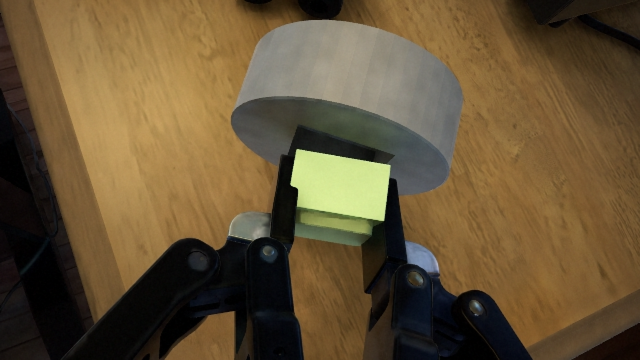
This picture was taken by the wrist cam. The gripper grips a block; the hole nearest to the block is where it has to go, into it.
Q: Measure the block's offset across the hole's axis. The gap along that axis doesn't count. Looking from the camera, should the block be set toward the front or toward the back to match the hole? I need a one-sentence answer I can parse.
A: It should be set toward the back.

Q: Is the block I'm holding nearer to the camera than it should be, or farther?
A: It's nearer than it should be.

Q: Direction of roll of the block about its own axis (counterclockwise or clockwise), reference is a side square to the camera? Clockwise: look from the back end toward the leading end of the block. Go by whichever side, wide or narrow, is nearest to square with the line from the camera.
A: clockwise

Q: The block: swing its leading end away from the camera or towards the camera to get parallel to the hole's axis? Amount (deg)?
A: 1° away

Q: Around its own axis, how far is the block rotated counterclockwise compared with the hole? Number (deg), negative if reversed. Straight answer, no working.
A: 5

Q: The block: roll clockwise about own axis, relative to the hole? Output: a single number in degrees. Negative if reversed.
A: -5

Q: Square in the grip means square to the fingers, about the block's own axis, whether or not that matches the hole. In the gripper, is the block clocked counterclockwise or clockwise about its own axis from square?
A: counterclockwise

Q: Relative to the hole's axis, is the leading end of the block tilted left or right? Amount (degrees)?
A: 6° left

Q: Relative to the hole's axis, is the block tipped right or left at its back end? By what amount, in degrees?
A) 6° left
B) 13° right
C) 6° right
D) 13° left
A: C
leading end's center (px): (338, 170)
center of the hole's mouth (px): (336, 155)
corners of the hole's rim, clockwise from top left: (298, 123), (395, 155), (368, 181), (286, 155)
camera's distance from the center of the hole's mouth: 19.1 cm
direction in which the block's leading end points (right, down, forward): [0.15, -0.95, 0.28]
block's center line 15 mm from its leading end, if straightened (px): (327, 209)
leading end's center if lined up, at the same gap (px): (329, 180)
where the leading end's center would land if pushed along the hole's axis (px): (345, 144)
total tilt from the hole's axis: 6°
